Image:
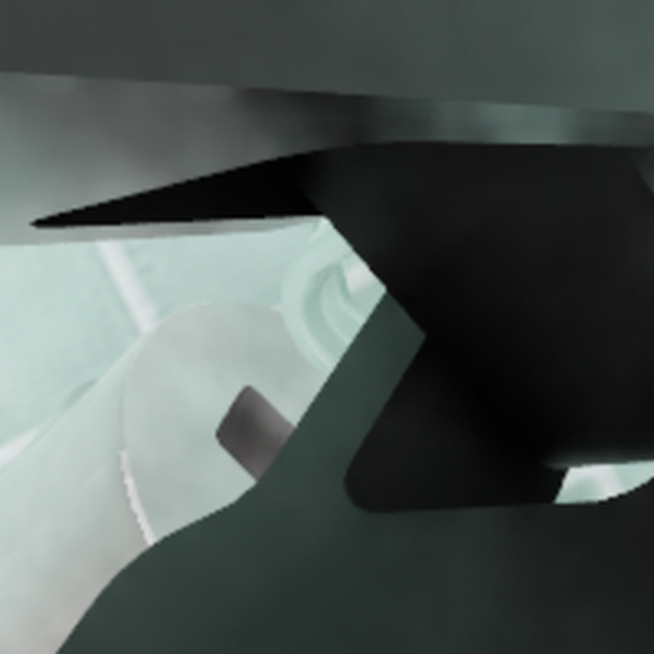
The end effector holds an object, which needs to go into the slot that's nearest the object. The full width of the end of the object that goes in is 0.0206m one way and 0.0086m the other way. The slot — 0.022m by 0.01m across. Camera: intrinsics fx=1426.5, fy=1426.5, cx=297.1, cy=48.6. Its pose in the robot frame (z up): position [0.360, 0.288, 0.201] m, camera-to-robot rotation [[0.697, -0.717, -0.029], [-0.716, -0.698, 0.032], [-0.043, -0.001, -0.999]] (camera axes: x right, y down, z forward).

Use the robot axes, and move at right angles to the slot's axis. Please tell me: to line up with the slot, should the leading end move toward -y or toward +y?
-y
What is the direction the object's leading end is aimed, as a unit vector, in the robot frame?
[-0.71, 0.39, -0.58]
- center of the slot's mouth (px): (306, 483)
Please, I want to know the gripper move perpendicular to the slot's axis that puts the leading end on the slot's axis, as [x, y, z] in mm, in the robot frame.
[-1.5, -12.2, 3.1]
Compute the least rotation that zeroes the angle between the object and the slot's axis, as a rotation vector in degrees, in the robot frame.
[-10, 12, 21]
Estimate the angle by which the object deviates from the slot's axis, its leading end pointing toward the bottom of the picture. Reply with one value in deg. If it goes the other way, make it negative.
-25
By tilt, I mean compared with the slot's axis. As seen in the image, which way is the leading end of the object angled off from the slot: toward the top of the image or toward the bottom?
top
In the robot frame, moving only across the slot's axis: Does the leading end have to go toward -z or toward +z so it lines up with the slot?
+z
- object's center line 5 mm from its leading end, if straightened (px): (336, 286)
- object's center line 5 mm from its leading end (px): (344, 308)
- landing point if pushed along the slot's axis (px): (233, 380)
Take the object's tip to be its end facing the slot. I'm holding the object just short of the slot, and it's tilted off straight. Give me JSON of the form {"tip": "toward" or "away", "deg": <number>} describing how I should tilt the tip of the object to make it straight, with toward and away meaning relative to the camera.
{"tip": "toward", "deg": 8}
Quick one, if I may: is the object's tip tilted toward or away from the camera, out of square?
Away
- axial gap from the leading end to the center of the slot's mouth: 12 mm
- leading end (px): (305, 314)
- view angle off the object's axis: 50°
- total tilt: 26°
